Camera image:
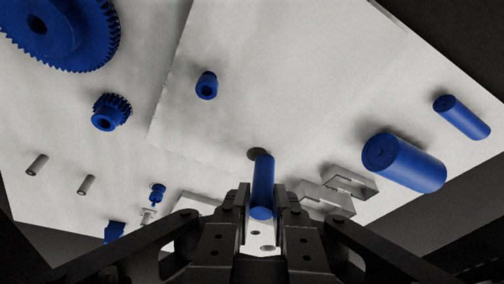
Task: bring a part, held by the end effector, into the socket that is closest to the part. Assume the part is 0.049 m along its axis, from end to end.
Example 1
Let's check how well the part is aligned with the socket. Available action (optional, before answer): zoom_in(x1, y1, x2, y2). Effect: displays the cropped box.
zoom_in(190, 110, 310, 230)
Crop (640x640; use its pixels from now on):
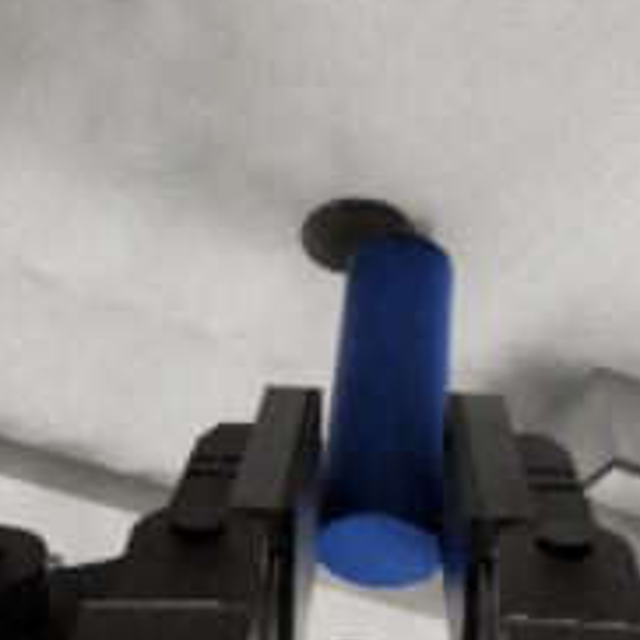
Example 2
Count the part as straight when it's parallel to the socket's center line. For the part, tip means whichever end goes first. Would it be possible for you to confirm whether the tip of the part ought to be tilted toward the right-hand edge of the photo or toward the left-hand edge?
It ought to be tilted toward the left-hand edge.
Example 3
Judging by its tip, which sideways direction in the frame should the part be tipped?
Left
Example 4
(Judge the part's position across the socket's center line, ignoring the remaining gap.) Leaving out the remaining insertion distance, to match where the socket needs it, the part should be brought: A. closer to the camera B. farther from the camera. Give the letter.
A
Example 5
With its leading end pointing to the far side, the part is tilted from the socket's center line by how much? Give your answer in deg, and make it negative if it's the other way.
4
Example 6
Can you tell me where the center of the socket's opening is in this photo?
(357, 238)
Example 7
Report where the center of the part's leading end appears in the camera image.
(400, 269)
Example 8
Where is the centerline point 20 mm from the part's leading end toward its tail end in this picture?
(392, 370)
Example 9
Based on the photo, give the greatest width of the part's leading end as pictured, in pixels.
107 px
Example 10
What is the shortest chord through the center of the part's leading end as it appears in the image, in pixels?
75 px
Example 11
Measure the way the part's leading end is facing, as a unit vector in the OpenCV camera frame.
[0.10, -0.64, 0.76]
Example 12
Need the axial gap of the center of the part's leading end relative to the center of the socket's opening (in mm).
3 mm
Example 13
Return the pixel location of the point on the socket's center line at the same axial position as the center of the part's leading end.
(357, 250)
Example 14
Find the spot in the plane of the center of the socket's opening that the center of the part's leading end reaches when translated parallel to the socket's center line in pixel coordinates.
(399, 256)
